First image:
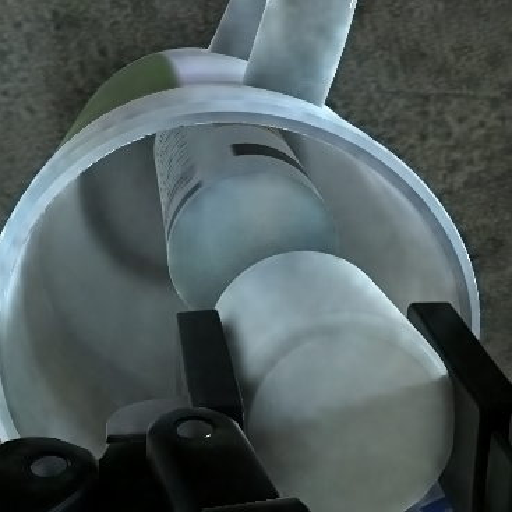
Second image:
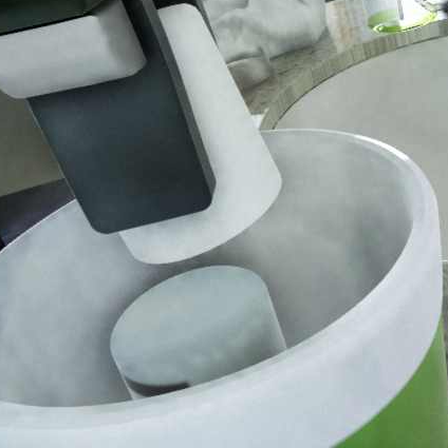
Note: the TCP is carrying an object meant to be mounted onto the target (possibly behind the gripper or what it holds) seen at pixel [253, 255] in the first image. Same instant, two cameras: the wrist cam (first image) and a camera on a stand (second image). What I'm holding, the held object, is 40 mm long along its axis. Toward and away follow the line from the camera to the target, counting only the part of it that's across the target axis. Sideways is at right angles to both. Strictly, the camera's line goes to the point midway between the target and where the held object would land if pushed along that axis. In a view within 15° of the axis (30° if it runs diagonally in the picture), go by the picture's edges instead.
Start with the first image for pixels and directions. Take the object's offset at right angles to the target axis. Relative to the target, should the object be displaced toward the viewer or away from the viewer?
Toward the viewer
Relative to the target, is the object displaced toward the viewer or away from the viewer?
Away from the viewer
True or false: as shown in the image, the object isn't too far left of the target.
True
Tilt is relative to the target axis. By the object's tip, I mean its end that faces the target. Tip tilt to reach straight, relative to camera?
8° toward the camera.
